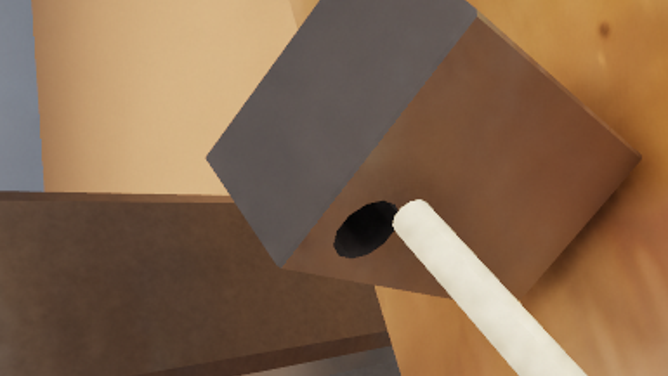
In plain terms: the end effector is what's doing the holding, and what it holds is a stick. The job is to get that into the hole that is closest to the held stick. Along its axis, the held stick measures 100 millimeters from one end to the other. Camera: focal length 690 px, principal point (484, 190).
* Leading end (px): (410, 216)
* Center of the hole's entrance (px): (367, 230)
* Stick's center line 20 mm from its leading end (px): (521, 339)
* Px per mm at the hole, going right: 8.2
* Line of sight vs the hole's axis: 54.5°
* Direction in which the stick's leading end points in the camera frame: [-0.60, -0.59, 0.54]
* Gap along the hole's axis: 5.8 mm
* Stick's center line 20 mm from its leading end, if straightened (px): (520, 342)
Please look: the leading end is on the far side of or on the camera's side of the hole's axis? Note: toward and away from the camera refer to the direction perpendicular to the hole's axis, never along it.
Camera's side
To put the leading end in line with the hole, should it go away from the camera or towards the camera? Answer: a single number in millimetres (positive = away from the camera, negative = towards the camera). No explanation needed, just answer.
+4.9
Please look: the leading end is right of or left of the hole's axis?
Right
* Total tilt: 1.1°
